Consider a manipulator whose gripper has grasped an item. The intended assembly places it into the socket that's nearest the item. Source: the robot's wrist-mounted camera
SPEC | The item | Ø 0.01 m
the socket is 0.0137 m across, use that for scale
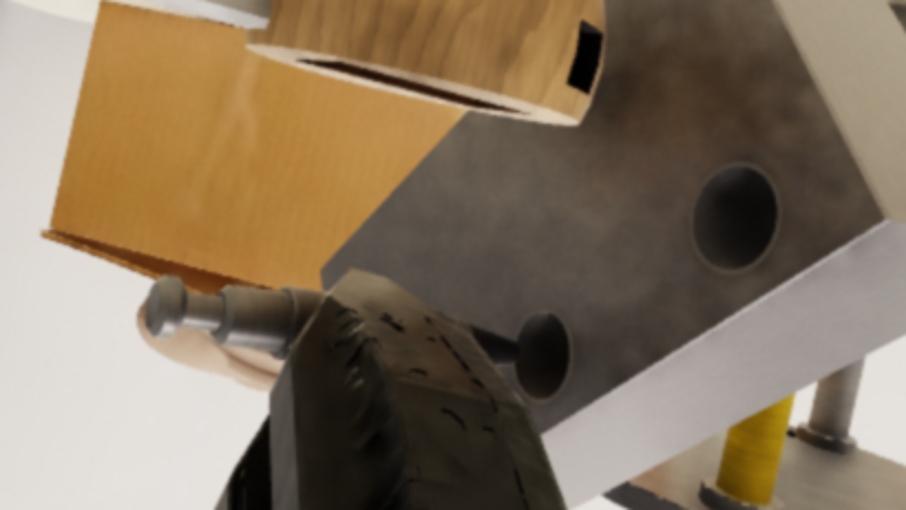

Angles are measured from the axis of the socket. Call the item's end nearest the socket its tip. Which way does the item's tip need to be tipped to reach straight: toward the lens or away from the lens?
Away from the lens, by 2°.

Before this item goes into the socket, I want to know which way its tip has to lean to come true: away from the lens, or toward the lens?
Away from the lens
